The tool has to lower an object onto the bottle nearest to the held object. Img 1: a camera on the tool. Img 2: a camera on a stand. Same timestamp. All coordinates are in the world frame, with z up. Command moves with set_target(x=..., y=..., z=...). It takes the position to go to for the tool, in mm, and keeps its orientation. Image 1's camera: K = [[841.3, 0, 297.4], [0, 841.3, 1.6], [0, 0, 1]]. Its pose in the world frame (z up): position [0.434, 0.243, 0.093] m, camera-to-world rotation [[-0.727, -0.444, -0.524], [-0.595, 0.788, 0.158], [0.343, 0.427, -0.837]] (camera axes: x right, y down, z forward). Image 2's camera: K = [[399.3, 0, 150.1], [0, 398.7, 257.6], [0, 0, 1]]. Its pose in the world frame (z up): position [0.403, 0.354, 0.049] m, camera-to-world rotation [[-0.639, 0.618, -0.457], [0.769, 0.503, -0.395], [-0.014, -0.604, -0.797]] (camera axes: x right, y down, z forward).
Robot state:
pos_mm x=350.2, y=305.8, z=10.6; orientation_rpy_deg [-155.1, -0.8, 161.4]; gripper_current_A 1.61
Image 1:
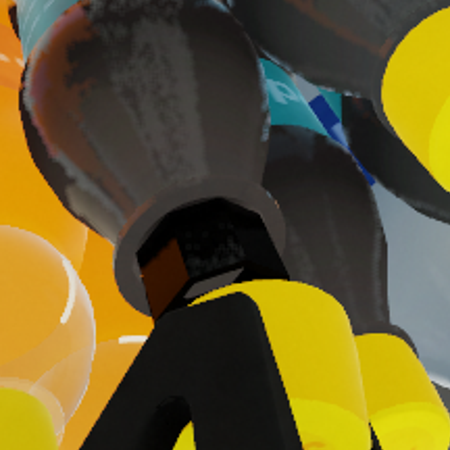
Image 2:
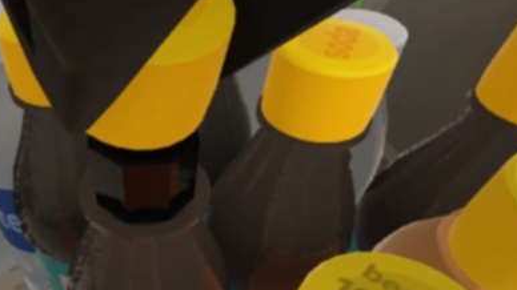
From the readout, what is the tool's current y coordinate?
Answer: 305.8
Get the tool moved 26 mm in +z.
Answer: set_target(x=350.2, y=305.8, z=36.6)
